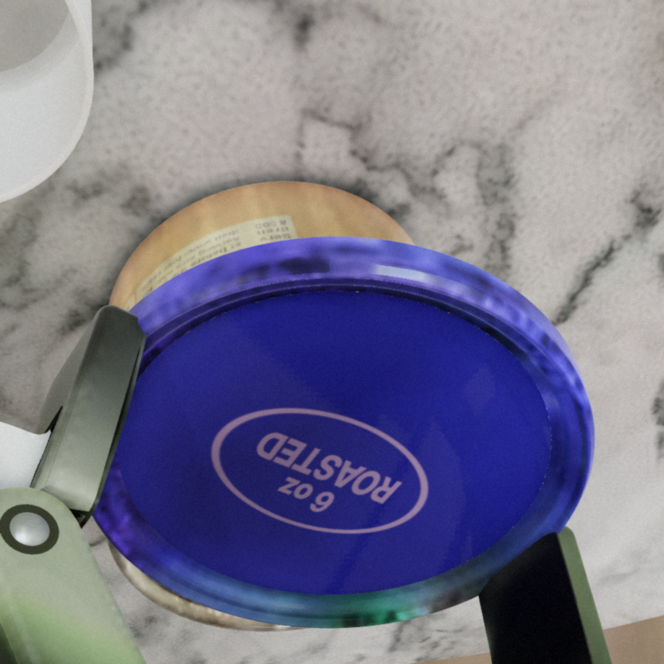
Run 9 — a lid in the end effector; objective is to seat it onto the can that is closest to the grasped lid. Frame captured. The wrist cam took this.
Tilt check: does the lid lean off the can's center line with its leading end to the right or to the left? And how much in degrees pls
12° right
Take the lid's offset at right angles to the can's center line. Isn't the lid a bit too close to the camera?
Yes
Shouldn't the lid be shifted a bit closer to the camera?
No
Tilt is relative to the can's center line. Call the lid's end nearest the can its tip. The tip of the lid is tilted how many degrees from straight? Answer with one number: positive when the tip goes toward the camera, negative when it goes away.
-2°
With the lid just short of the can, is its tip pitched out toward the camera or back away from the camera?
Back away from the camera
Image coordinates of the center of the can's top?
(324, 506)
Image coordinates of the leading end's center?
(336, 451)
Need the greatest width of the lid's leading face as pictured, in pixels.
508
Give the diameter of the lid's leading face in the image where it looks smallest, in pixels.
362
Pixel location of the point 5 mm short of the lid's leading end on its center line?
(337, 473)
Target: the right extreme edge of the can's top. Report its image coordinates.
(523, 445)
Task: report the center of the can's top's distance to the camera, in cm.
17.2 cm
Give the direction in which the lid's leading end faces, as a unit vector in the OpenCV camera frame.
[-0.04, -0.64, 0.77]
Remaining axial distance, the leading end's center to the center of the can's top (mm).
11 mm
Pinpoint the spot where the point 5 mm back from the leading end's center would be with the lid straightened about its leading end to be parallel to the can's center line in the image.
(343, 472)
